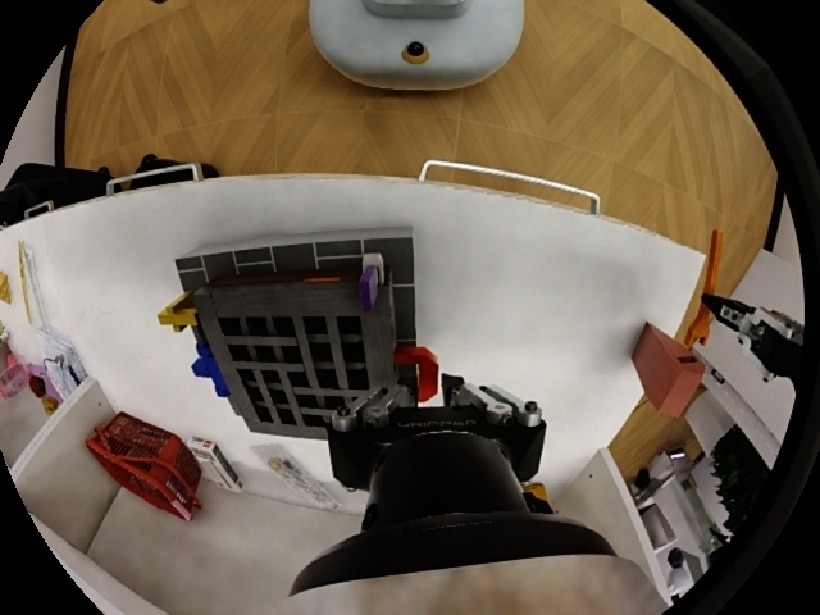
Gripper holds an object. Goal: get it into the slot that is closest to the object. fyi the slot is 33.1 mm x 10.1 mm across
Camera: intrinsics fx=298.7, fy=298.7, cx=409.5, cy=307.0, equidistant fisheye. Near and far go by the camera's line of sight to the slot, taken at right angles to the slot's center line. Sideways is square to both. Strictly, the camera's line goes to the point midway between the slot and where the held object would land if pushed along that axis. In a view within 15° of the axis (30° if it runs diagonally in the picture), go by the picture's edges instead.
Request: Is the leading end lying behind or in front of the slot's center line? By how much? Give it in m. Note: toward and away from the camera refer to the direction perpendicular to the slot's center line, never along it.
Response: Can't tell exactly from this view: somewhere between 0.0090 m in front and 0.0060 m behind. I'd look again from closer, or from another side.

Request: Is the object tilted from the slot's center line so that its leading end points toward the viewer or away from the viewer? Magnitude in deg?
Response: Toward, 3°

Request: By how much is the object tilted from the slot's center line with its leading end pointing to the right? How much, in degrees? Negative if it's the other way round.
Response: 9

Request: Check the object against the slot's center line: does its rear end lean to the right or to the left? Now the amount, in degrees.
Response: Left, 9°

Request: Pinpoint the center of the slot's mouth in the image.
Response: [687, 359]

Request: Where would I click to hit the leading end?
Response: [694, 344]

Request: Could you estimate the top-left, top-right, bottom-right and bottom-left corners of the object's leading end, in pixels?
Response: [683, 343], [700, 343], [705, 346], [688, 346]

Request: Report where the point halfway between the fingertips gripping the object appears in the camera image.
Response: [703, 295]

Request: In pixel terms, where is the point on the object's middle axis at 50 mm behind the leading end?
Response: [707, 296]

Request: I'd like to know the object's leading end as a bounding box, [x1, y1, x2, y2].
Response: [683, 343, 705, 346]

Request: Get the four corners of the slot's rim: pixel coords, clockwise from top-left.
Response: [675, 357], [692, 356], [698, 361], [681, 363]

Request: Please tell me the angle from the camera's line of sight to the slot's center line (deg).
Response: 68°

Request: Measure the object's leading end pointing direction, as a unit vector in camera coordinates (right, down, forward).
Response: [-0.01, 0.95, 0.32]

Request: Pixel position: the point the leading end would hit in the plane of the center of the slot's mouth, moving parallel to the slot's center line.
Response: [687, 359]
